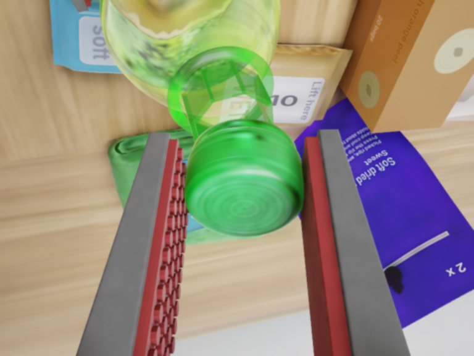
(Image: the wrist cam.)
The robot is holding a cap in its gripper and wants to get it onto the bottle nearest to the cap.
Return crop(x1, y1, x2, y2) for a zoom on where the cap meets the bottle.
crop(130, 30, 340, 240)
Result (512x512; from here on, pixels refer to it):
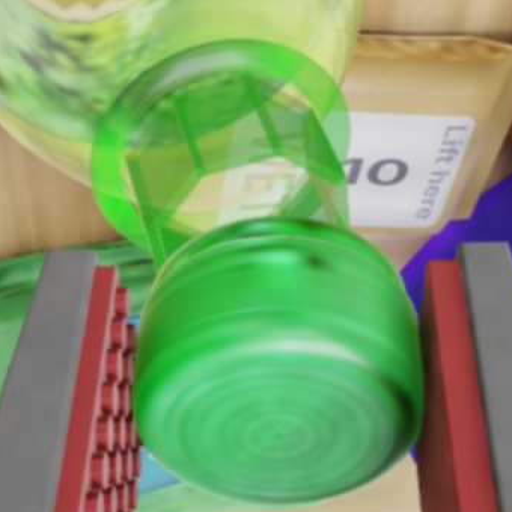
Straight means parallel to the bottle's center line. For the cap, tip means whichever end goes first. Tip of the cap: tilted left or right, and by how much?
Right by 15°
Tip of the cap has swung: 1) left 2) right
2
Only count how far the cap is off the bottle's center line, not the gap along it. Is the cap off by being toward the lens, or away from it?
Away from the lens, 3.2 mm.
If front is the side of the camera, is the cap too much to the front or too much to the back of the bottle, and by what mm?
Too much to the back, 3.2 mm.
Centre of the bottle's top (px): (252, 235)
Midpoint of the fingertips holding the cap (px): (278, 348)
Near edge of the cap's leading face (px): (244, 216)
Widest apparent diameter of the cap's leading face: 256 px
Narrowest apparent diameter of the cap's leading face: 175 px
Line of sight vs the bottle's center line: 44°
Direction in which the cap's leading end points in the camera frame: [0.01, -0.76, 0.64]
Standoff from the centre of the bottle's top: 9.0 mm
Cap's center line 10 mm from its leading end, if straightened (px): (304, 377)
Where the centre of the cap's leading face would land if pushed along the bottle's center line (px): (257, 255)
